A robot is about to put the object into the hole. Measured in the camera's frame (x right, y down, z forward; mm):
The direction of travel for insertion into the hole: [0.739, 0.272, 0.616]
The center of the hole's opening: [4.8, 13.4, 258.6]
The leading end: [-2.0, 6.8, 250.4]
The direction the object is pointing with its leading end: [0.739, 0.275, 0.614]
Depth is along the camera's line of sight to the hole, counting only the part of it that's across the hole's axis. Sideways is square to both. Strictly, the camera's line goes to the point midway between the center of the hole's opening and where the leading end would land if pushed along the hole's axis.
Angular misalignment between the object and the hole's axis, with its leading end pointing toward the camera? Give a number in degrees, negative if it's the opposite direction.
0.1
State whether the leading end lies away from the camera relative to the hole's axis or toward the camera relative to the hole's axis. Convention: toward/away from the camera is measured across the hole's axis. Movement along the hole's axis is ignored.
Toward
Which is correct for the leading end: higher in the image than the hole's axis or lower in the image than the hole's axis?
Higher
